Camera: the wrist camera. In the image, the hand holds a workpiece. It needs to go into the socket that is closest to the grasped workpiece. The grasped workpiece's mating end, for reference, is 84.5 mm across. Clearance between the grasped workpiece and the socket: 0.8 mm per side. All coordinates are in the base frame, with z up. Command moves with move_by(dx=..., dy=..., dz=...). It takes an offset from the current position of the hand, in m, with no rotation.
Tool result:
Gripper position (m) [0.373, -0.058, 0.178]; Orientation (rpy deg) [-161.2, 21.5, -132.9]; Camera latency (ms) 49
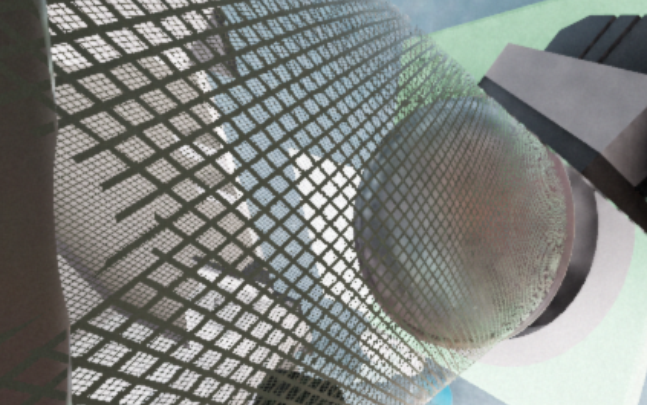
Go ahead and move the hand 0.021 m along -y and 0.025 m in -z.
move_by(dx=0.000, dy=-0.021, dz=-0.025)
